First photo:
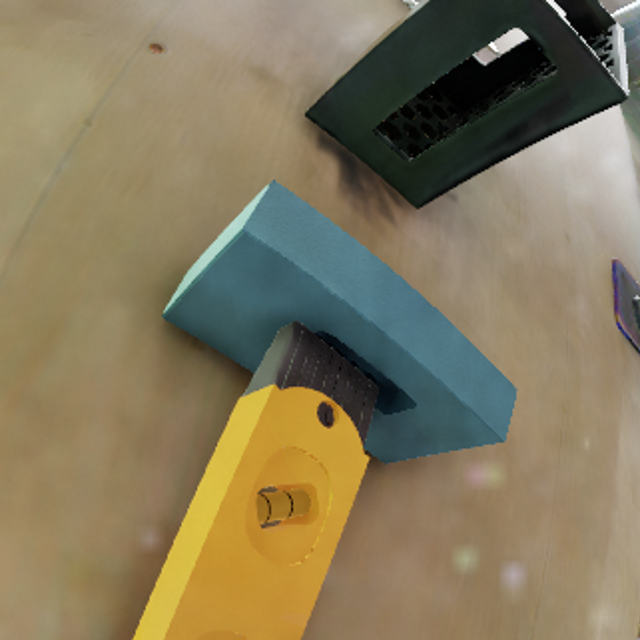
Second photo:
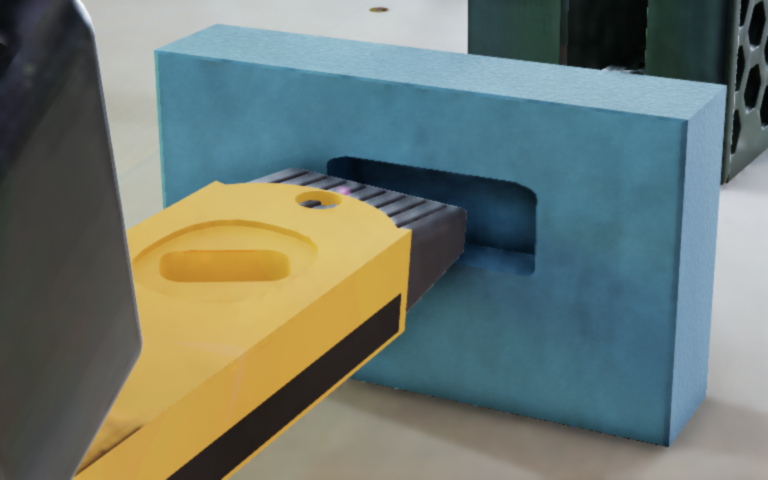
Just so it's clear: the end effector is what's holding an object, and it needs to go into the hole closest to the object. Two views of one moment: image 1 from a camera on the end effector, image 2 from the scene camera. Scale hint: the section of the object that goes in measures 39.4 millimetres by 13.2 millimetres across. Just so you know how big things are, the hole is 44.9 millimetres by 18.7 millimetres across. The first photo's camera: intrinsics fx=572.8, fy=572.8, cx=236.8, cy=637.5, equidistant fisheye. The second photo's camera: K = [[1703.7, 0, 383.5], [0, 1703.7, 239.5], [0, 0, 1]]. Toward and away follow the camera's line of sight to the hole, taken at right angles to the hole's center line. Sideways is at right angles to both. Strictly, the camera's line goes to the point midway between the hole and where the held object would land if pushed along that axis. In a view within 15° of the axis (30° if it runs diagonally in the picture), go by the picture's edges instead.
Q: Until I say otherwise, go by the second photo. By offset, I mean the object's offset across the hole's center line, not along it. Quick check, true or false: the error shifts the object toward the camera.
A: False
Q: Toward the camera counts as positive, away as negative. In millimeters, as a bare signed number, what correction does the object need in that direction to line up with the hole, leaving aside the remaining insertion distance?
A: 8.7
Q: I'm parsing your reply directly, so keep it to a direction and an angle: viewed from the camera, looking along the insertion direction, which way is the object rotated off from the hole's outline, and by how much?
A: clockwise 4°
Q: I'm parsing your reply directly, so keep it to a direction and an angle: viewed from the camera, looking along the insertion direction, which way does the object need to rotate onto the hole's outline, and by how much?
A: counterclockwise 4°
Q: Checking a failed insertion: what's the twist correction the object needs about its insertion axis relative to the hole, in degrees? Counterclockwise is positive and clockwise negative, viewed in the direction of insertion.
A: 4°
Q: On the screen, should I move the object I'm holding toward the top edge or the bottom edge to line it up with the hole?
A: bottom
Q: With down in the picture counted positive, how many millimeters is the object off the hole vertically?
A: -6.8 mm
